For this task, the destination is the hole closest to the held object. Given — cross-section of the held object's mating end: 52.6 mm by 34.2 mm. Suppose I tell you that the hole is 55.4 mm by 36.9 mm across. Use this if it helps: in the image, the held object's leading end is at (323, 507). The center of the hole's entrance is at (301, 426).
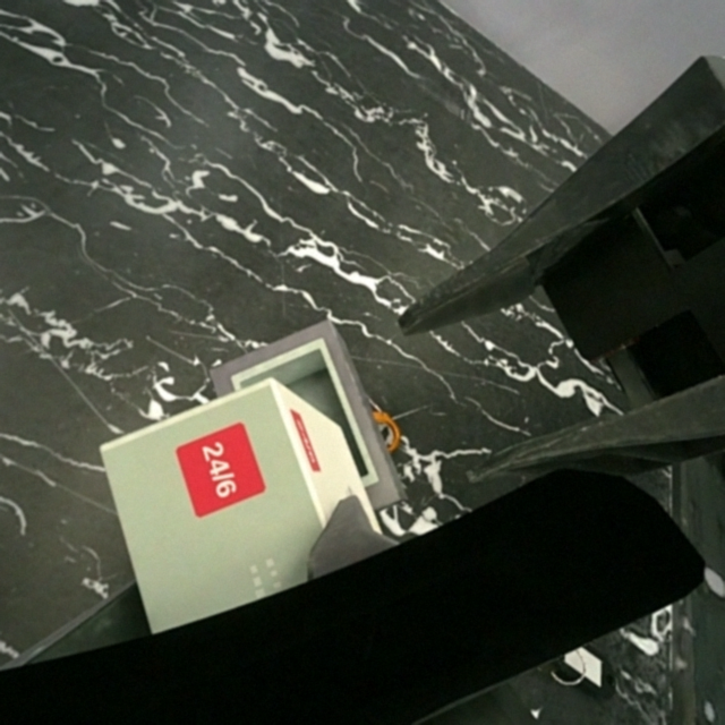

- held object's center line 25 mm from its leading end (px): (312, 512)
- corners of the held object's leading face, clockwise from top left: (257, 458), (340, 425), (391, 559), (305, 594)
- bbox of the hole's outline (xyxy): [238, 347, 369, 510]
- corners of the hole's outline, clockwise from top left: (238, 382), (320, 347), (369, 474), (281, 510)
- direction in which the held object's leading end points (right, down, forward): [0.07, 0.20, 0.98]
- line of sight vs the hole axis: 17 deg
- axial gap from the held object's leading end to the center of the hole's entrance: 4 mm
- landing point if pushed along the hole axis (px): (325, 507)
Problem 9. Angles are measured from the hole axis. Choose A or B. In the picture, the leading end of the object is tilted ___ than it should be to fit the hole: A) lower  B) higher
B
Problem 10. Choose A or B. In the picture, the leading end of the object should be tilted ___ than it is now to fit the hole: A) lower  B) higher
A
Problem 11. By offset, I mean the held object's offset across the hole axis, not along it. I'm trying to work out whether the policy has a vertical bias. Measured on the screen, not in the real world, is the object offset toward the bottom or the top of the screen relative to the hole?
Bottom
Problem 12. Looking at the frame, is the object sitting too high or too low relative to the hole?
Too low
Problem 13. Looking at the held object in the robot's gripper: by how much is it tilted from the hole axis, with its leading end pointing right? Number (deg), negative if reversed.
-5
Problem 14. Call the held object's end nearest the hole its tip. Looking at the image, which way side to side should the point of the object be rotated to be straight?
Right
